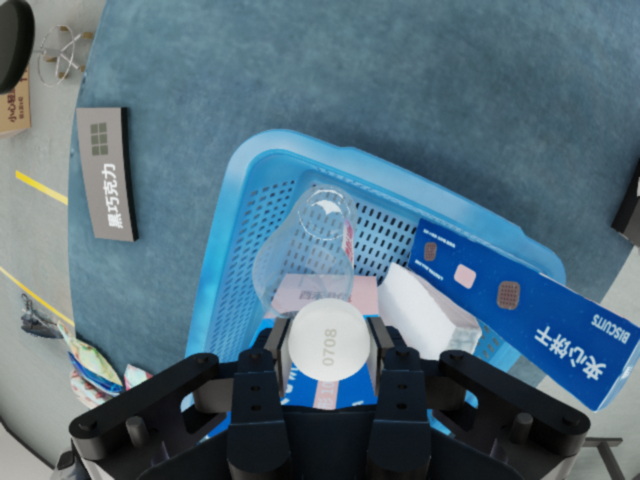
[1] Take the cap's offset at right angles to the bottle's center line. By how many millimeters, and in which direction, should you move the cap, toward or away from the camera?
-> 2.3 mm toward the camera
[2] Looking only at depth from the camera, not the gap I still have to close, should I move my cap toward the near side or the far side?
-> Toward the near side.
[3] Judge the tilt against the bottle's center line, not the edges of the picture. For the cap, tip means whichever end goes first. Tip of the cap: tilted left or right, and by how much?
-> Left by 3°
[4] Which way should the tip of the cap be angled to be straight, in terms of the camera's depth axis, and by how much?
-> Toward the camera, 15°
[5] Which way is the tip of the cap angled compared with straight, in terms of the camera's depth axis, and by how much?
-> Away from the camera, 15°
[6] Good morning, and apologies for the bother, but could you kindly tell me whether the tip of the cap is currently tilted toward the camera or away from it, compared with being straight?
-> Away
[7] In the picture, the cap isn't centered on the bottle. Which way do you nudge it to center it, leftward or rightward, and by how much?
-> Leftward, 21.2 mm
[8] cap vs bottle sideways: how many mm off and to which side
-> 21.2 mm, right
